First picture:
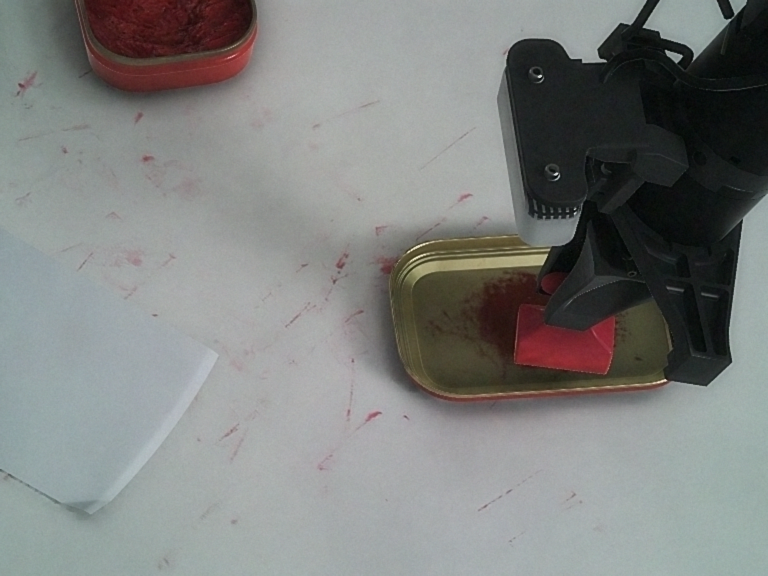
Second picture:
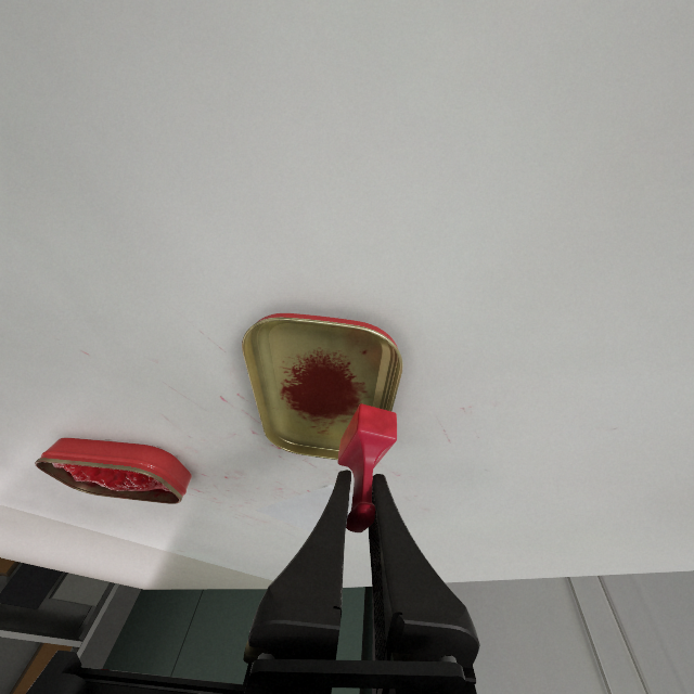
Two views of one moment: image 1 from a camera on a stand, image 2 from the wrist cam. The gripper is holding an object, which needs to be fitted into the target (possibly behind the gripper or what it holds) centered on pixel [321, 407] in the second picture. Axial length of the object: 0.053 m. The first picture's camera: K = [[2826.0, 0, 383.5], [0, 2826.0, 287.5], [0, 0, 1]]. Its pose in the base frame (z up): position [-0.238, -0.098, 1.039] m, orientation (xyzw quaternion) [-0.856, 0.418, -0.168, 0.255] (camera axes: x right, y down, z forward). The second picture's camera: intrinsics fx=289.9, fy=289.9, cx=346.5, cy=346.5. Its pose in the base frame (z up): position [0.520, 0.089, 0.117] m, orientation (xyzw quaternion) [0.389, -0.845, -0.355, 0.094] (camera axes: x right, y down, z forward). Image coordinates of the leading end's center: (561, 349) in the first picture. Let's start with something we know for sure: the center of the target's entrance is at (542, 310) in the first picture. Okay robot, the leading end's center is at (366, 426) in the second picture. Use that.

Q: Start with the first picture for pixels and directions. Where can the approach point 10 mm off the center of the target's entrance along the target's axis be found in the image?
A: (545, 297)

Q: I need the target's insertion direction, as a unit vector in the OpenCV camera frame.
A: [-0.07, 0.58, 0.81]

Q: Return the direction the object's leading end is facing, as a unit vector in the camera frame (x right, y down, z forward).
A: [-0.07, 0.57, 0.82]

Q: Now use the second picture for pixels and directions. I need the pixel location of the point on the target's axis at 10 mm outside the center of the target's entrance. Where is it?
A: (318, 421)

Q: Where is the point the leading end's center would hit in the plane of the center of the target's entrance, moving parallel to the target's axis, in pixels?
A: (368, 411)

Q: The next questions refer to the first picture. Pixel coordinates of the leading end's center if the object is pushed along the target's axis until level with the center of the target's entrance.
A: (558, 363)

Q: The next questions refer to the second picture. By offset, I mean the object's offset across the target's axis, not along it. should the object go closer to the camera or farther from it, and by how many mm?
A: farther from the camera, 3.7 mm

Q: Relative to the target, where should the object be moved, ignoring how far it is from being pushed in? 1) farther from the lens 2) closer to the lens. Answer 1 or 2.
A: 1

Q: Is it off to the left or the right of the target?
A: right

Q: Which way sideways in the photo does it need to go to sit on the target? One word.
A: left

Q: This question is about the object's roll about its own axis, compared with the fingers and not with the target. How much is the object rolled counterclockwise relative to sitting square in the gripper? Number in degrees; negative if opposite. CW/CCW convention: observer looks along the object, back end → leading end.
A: -13
